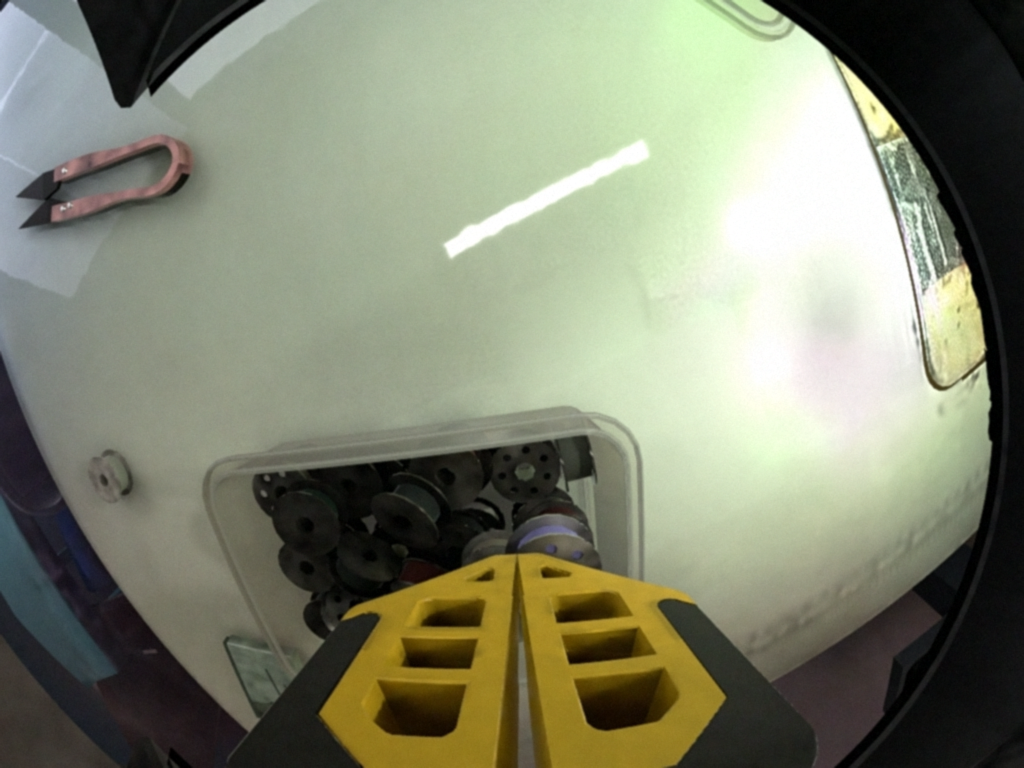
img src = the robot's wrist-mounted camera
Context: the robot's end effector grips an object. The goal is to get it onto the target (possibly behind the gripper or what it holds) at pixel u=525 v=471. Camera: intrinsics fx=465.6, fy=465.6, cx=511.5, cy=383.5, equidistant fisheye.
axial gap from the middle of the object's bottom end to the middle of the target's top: 3.38 cm
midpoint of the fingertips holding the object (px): (518, 573)

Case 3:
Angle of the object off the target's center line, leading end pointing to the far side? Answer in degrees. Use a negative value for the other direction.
0.9

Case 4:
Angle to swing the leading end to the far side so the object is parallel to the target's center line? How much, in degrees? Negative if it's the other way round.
-0.9
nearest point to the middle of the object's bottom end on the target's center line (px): (533, 532)

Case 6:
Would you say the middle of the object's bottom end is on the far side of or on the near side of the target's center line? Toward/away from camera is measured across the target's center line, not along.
far side

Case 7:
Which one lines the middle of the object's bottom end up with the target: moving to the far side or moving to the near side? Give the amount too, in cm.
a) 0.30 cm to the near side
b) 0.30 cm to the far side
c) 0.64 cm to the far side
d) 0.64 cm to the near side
d
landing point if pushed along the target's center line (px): (538, 489)

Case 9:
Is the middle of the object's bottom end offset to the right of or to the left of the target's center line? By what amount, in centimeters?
0.30 cm right

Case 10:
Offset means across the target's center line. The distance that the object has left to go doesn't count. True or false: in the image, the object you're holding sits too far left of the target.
False
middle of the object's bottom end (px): (550, 553)
